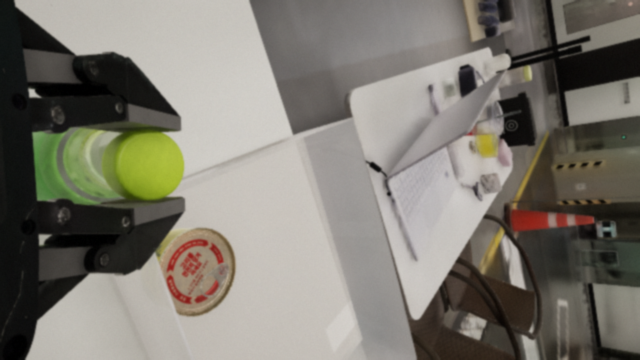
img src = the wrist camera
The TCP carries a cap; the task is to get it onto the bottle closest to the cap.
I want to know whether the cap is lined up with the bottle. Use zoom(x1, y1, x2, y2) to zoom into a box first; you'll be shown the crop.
zoom(40, 100, 180, 240)
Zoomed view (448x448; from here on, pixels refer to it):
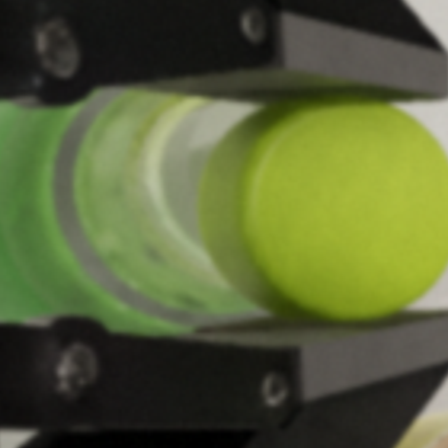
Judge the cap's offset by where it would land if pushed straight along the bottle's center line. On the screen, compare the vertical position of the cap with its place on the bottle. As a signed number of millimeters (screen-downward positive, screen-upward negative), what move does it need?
-6 mm
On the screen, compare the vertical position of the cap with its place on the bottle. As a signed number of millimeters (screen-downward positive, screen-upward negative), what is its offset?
+6 mm
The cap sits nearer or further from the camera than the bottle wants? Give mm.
Nearer, 4 mm.
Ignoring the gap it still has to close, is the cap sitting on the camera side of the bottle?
Yes
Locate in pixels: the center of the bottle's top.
(287,170)
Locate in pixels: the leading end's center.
(317,210)
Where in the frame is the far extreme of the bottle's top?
(371,147)
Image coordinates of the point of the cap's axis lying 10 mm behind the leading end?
(354,208)
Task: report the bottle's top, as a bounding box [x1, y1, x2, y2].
[187, 81, 377, 259]
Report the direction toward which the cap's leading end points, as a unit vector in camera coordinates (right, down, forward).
[-0.79, -0.01, 0.62]
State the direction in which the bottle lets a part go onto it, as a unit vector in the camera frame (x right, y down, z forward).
[-0.76, 0.08, 0.65]
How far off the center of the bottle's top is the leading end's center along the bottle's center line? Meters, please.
0.013 m
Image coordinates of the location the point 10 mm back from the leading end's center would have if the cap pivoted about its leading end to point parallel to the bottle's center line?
(351,201)
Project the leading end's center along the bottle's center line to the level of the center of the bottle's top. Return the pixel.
(279,219)
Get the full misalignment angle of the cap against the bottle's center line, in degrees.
6°
